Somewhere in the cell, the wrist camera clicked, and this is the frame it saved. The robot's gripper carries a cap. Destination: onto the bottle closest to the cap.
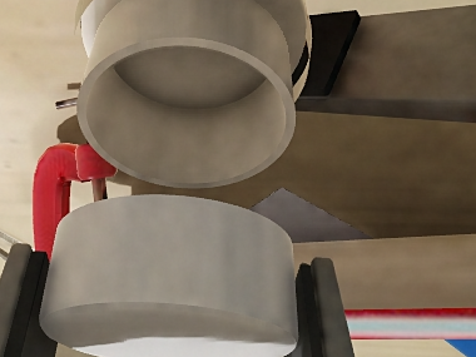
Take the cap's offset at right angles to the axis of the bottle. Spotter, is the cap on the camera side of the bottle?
No
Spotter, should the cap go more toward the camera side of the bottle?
Yes
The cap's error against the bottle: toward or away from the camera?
Away
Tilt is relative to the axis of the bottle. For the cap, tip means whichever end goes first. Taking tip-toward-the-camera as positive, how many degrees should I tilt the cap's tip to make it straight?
-9.5 degrees
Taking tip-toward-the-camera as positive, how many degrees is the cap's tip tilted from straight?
9.5 degrees
